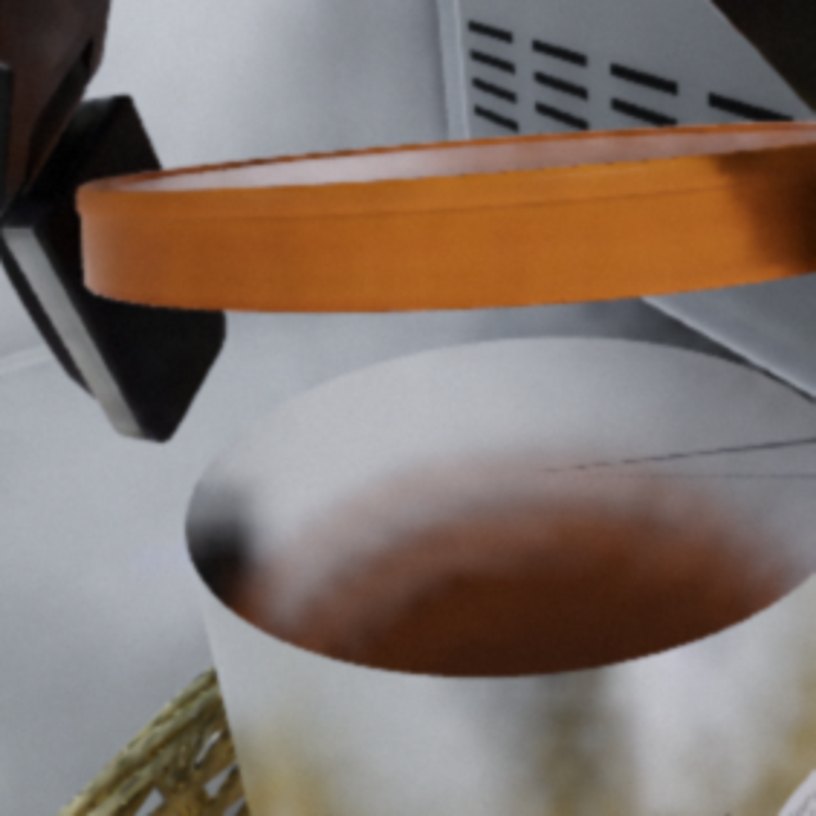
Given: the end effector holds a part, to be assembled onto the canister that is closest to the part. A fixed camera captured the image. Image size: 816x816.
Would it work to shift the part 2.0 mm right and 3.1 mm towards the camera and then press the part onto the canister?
Not yet. That move goes the wrong way. Tilt the part's back end 5 degrees left and 15 degrees towards the camera, pivoting on its leading end. Move the part 2.0 mm right and 3.1 mm away from the camera. Then slide it straight on.
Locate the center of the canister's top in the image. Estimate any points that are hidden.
(492, 476)
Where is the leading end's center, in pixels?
(454, 253)
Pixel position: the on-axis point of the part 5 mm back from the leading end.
(454, 203)
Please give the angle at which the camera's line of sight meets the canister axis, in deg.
59
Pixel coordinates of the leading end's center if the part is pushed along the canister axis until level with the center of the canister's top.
(476, 492)
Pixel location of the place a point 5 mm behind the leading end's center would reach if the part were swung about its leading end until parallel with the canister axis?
(449, 206)
